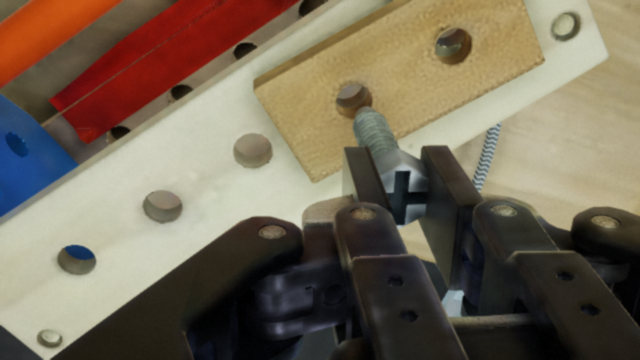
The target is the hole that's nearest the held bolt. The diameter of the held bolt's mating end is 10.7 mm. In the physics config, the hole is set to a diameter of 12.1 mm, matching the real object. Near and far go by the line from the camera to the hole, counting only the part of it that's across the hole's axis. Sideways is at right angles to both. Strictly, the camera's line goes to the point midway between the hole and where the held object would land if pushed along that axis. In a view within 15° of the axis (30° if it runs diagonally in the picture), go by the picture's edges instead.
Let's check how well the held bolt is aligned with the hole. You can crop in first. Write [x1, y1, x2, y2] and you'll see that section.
[300, 80, 430, 210]
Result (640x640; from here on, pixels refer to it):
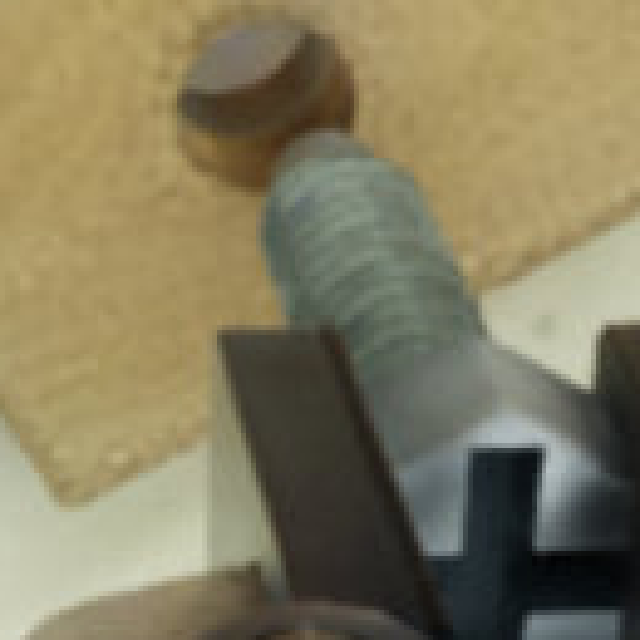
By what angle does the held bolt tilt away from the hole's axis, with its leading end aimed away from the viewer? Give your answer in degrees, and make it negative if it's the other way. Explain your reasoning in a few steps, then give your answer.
Leading end at (323, 177)
50 mm back along its center line: (488, 572)
If it were straight, that would be at (487, 560)
The difference has a component of 12.3 px away from the viewer
At about 16.08 px/mm, that's 12.3 / 16.08 = 0.8 mm
Its back end leans asin(0.8 / 50) = 1° that way, so its leading end points toward the viewer
Final answer: -1
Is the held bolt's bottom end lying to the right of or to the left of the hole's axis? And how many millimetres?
1.6 mm right
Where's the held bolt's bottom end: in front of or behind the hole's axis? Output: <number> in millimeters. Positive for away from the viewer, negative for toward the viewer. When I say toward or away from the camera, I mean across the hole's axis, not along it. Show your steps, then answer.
Leading end at (323, 177), hole at (268, 107)
Gap along the axis ≈ 7.8 mm
Pushed straight in, it lands at (303, 131)
Its miss has a component of 35.5 px away from the viewer
Scale that way ≈ 13.5 px/mm
Offset = 35.5 / 13.5 = 2.6 mm
Final answer: 2.6
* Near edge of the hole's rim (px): (235, 30)
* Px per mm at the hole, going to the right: 14.9
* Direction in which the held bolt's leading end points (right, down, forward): [-0.11, -0.50, 0.86]
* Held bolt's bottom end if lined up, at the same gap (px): (286, 153)
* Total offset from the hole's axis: 3.1 mm
